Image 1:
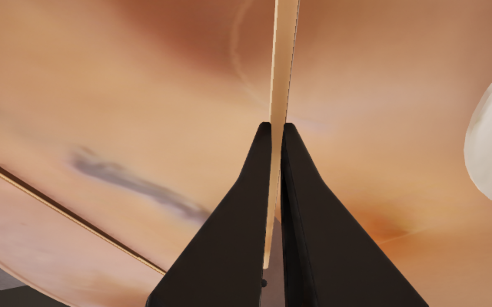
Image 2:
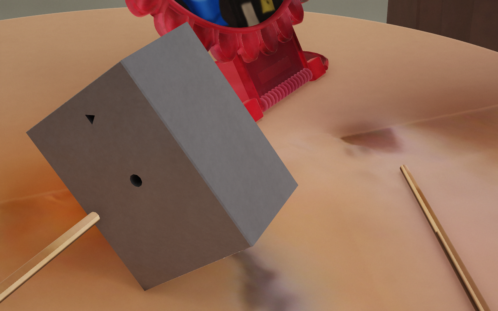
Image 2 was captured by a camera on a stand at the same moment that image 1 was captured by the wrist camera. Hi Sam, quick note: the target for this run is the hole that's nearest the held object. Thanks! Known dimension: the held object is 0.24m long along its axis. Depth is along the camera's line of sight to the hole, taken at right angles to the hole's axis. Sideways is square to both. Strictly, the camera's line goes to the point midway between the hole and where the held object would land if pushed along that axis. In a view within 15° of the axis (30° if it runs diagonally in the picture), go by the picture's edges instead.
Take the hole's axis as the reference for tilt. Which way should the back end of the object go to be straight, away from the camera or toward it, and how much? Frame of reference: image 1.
Away from the camera, 3 degrees.
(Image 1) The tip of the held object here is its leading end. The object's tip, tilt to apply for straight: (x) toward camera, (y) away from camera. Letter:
x
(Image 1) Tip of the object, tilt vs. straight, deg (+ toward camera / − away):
-3°
